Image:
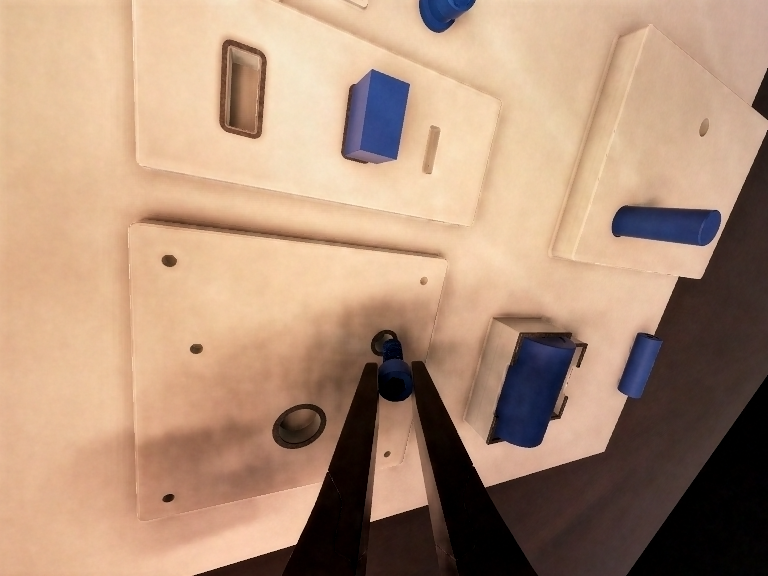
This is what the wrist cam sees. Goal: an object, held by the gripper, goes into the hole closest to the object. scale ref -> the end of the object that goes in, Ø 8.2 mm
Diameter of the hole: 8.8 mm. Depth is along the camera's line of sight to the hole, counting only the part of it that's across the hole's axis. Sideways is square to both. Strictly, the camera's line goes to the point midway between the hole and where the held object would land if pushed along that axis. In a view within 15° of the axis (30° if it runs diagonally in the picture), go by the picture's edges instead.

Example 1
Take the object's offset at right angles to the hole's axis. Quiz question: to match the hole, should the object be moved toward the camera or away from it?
Toward it
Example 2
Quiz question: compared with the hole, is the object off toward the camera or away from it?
Away from it
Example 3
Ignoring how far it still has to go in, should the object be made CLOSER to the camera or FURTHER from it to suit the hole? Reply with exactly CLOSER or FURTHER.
CLOSER
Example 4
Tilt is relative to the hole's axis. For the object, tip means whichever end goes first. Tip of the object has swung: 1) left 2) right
2
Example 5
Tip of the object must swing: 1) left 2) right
1
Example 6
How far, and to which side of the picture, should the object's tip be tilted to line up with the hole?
17° to the left
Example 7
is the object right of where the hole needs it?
yes
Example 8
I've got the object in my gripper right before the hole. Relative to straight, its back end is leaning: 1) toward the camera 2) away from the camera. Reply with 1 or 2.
1
